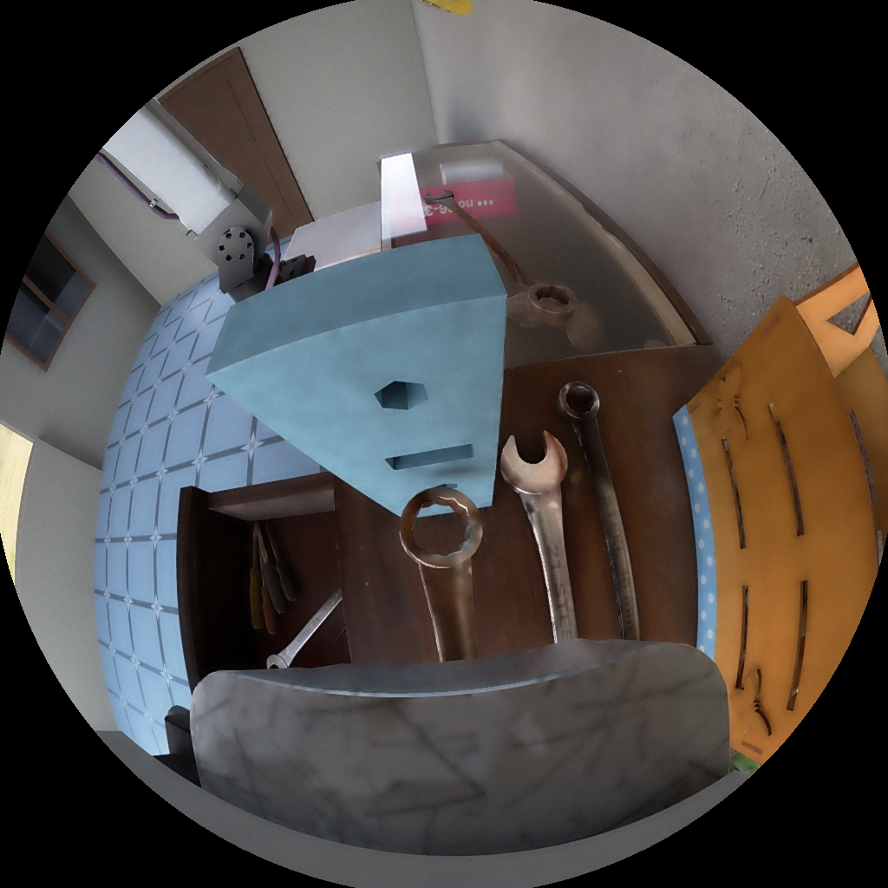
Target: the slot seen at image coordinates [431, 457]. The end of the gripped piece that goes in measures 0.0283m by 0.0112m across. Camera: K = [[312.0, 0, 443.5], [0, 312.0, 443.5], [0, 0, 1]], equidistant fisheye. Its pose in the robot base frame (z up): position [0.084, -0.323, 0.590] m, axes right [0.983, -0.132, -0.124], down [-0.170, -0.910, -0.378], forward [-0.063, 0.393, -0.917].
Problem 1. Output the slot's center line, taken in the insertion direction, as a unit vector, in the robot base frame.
[0.00, 1.00, 0.00]
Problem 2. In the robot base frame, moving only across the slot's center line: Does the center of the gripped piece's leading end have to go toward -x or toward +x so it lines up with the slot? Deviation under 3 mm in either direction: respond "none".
none
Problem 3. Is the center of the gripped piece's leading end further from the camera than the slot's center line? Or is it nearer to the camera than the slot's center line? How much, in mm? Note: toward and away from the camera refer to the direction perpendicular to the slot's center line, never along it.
further, 15 mm
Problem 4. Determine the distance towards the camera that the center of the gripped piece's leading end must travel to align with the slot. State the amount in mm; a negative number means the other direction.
15
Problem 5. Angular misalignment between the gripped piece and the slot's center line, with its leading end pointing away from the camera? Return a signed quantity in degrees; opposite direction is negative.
0
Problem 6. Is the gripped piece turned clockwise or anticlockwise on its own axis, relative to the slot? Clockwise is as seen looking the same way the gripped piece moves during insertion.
clockwise
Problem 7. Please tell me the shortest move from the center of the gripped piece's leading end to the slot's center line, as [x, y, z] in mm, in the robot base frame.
[1.9, 0.0, 14.6]
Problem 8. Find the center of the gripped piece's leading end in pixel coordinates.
[434, 490]
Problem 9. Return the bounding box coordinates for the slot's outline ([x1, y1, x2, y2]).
[383, 443, 475, 470]
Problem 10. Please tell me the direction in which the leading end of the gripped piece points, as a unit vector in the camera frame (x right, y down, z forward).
[-0.14, -0.91, 0.40]
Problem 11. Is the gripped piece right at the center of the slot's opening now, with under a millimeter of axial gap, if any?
no
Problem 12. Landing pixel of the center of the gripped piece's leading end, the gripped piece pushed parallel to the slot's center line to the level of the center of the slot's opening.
[432, 471]
